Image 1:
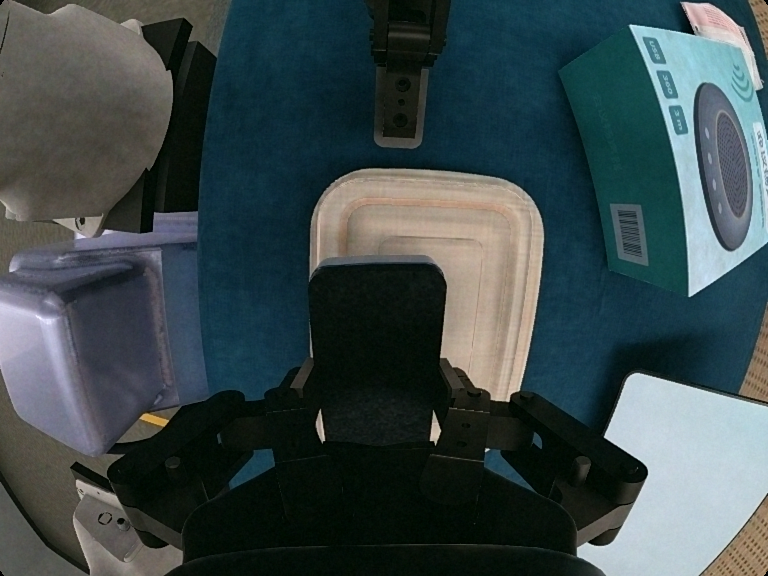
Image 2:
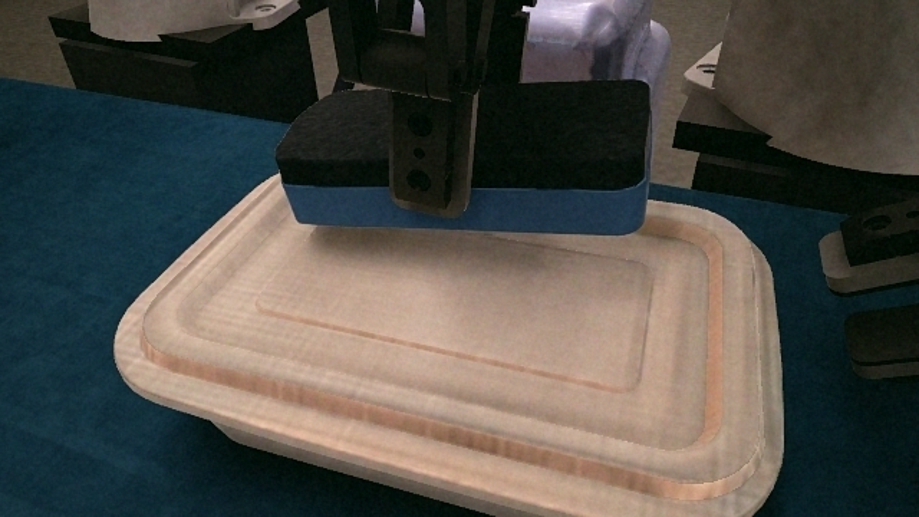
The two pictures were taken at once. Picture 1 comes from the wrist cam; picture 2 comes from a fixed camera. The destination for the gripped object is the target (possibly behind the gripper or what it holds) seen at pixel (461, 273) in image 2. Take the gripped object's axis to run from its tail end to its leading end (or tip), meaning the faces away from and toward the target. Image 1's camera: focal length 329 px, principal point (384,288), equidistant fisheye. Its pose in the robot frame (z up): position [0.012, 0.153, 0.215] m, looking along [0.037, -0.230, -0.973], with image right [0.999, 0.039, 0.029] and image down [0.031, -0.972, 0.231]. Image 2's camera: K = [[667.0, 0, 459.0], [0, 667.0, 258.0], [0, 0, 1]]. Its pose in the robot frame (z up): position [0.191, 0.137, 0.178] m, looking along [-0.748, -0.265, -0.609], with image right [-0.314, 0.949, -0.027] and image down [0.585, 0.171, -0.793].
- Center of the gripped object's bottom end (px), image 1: (376,364)
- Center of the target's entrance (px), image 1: (425,341)
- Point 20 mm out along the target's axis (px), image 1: (431,357)
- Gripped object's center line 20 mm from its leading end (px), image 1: (376,389)
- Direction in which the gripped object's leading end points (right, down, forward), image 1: [-0.03, -0.36, 0.93]
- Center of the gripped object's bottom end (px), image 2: (465,185)
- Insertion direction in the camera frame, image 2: [0.03, 0.79, 0.61]
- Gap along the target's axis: 14 mm
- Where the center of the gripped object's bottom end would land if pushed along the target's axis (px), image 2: (466,222)
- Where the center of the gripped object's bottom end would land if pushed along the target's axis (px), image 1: (376,353)
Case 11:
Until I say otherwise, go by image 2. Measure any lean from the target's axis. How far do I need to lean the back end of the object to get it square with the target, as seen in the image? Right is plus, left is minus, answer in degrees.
7°
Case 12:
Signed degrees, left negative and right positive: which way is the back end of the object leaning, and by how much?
-7°
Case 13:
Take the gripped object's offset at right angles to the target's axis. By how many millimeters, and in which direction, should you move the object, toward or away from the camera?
28 mm toward the camera
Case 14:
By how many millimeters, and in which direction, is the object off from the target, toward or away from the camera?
28 mm away from the camera
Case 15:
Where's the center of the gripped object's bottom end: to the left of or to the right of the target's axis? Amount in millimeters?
Right, 2 mm
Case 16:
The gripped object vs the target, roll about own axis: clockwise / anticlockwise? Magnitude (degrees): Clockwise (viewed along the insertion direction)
Anticlockwise, 2°
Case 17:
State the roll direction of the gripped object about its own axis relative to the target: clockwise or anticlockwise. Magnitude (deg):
Anticlockwise, 2°
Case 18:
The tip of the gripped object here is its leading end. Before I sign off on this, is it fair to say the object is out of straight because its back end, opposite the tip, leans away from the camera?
Yes
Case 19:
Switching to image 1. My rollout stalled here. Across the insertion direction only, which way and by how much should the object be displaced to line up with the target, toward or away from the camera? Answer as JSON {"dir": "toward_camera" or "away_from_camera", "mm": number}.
{"dir": "toward_camera", "mm": 1}
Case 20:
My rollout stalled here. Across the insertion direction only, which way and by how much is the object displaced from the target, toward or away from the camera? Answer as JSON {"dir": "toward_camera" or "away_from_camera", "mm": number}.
{"dir": "away_from_camera", "mm": 1}
